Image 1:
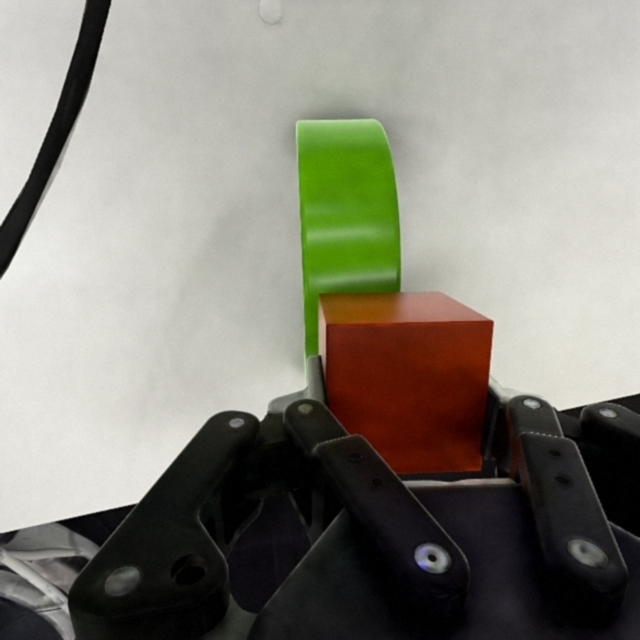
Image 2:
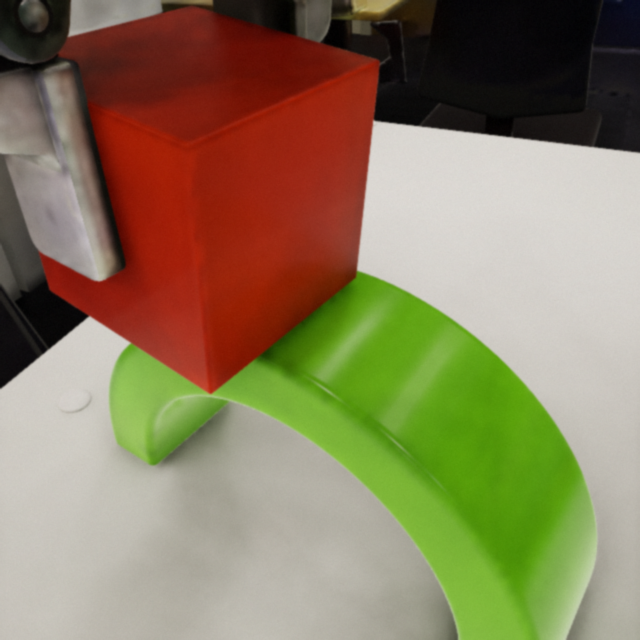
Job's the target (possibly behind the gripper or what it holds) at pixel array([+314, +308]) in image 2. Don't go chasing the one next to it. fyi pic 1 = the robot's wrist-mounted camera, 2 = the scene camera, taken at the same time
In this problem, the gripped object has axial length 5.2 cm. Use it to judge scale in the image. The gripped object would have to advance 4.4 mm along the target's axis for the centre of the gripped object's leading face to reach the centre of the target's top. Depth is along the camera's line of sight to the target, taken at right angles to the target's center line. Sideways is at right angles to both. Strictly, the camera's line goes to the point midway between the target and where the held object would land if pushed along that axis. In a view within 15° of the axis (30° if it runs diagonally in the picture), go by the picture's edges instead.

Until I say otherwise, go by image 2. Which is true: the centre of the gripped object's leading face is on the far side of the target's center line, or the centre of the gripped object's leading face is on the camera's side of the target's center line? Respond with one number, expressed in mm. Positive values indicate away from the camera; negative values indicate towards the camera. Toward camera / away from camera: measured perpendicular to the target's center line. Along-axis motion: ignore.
8.3
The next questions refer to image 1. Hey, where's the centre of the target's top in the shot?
(352, 296)
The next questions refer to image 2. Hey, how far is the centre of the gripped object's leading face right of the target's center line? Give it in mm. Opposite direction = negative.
-23.8
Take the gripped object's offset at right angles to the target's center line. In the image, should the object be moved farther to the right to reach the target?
Yes
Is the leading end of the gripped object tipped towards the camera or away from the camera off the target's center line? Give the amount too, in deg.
4.2° away
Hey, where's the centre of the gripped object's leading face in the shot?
(208, 284)
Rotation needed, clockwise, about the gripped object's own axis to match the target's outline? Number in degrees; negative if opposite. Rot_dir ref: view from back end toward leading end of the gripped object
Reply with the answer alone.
-1.3
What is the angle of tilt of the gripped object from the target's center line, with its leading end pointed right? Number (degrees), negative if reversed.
-4.8
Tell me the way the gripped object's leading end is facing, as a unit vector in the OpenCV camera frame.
[-0.06, 0.76, 0.65]
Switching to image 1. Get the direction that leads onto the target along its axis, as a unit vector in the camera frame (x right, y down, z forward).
[-0.05, -0.34, 0.94]
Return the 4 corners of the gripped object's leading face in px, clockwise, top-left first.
(317, 293), (440, 290), (434, 404), (318, 407)
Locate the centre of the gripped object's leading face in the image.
(378, 350)
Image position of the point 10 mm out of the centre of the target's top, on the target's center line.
(355, 303)
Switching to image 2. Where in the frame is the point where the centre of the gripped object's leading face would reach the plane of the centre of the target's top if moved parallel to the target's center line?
(211, 299)
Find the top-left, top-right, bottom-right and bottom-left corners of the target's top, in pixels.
(216, 336), (321, 255), (404, 283), (305, 377)
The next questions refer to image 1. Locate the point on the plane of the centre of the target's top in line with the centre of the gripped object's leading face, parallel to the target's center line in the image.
(376, 346)
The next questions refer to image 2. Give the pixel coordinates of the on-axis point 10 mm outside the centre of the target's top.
(313, 272)
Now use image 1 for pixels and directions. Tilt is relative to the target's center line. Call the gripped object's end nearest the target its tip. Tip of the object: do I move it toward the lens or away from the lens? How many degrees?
Toward the lens, 6.0°
